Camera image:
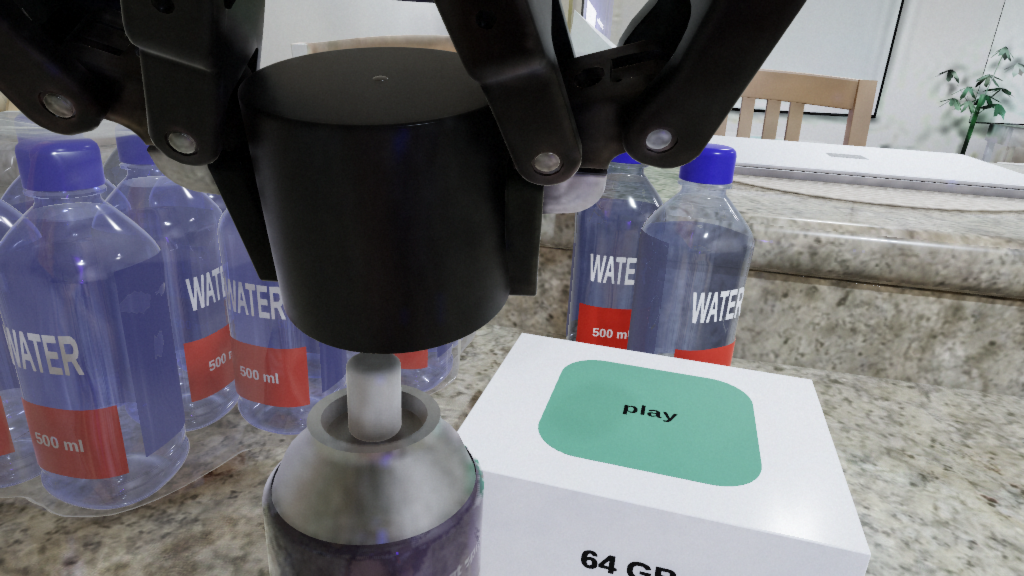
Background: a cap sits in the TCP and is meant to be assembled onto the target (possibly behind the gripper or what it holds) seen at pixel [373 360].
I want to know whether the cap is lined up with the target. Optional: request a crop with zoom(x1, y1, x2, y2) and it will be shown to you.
zoom(200, 70, 550, 420)
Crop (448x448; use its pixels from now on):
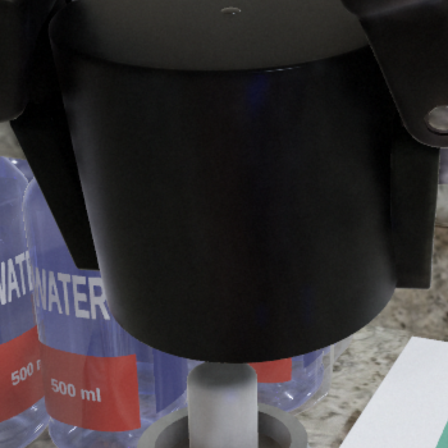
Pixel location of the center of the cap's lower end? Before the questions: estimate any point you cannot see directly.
[255, 272]
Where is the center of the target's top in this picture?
[222, 371]
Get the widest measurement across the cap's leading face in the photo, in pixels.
293 px
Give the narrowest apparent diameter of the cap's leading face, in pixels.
158 px
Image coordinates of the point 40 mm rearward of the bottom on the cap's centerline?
[234, 53]
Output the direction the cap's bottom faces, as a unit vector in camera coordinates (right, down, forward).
[-0.02, 0.83, 0.56]
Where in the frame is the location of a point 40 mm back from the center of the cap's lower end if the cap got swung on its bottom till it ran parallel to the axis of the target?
[252, 41]
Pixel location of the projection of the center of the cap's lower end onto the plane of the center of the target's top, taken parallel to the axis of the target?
[256, 345]
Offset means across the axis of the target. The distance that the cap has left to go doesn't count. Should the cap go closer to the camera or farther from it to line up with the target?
Closer
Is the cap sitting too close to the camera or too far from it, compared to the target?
Too far
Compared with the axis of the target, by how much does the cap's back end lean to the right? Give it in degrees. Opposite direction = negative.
-4
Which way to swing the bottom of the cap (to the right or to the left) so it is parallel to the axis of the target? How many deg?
left, 4°
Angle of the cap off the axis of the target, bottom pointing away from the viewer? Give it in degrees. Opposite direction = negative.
13
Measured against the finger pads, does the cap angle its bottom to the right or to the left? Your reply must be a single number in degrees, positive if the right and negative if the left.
1
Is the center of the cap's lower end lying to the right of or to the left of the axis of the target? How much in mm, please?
right, 6.1 mm
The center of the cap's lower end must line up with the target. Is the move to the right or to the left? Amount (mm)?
left, 6.1 mm
